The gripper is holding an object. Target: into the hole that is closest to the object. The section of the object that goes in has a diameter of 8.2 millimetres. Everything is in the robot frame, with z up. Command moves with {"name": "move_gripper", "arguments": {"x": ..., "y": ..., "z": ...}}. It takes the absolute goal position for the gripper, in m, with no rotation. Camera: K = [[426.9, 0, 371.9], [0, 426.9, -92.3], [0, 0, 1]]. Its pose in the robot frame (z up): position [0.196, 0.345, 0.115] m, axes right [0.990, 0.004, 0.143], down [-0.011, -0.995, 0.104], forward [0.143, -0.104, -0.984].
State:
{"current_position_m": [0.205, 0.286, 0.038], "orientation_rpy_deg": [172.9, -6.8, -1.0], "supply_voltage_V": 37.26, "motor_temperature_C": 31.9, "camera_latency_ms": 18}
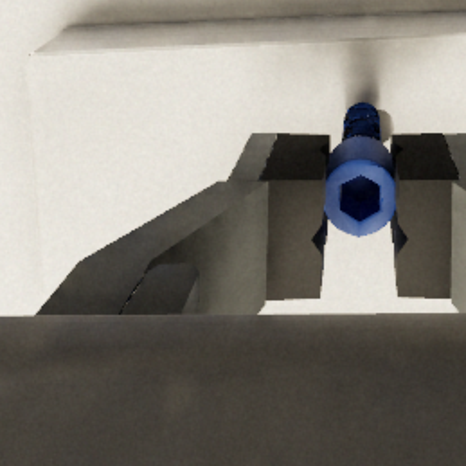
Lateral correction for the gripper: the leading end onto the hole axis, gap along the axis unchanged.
{"name": "move_gripper", "arguments": {"x": 0.209, "y": 0.282, "z": 0.038}}
